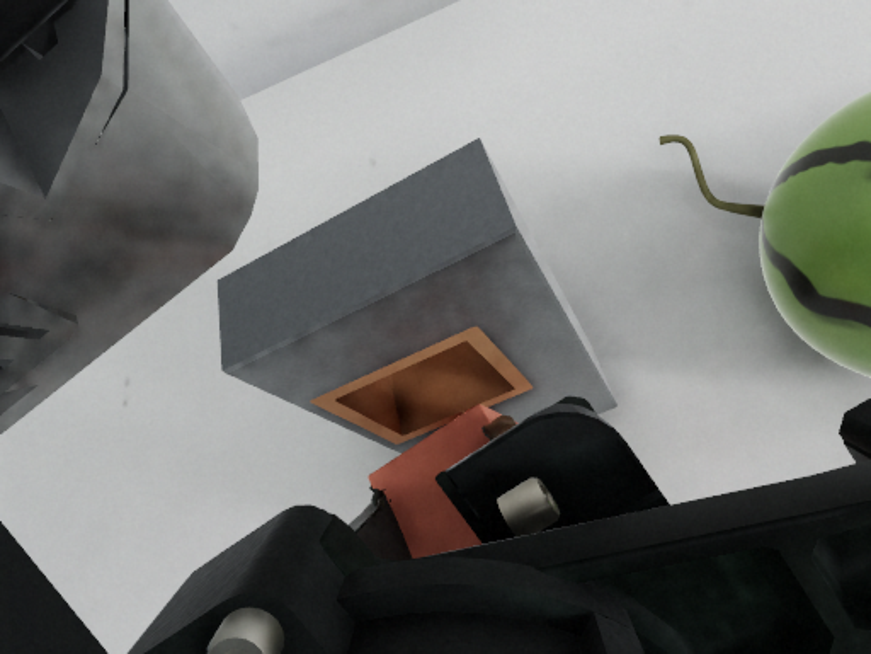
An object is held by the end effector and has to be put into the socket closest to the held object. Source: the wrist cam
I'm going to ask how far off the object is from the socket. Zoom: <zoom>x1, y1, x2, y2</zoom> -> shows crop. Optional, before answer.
<zoom>200, 290, 520, 610</zoom>
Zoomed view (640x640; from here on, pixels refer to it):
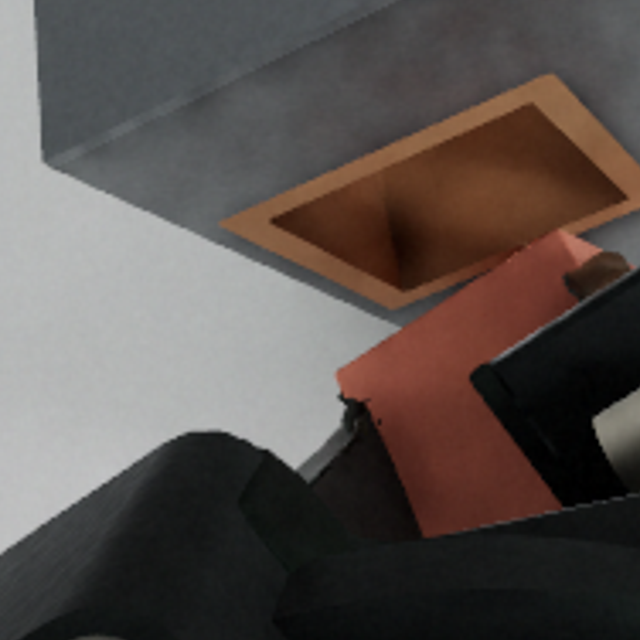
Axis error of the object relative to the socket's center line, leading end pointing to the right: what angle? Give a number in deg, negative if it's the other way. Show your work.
Leading end at [494, 314]
10 mm back along its center line: [528, 380]
If it were straight, that would be at [513, 384]
The difference has a component of 15.7 px to the right
At about 7.56 px/mm, that's 15.7 / 7.56 = 2.1 mm
Its back end leans asin(2.1 / 10) = 12° that way, so its leading end points to the left
Answer: -12
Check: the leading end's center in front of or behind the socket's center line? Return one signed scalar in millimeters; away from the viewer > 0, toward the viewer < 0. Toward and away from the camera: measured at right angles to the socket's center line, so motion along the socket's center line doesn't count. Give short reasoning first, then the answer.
Leading end at [494, 314], socket at [460, 209]
Gap along the axis ≈ 9.9 mm
Pushed straight in, it lands at [477, 248]
Its miss has a component of 42.4 px away from the viewer
Scale that way ≈ 2.97 px/mm
Offset = 42.4 / 2.97 = 14.3 mm
Answer: 14.3
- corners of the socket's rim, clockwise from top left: [264, 221], [532, 101], [630, 199], [404, 292]
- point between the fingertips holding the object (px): [519, 382]
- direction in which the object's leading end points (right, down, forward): [-0.44, -0.78, 0.45]
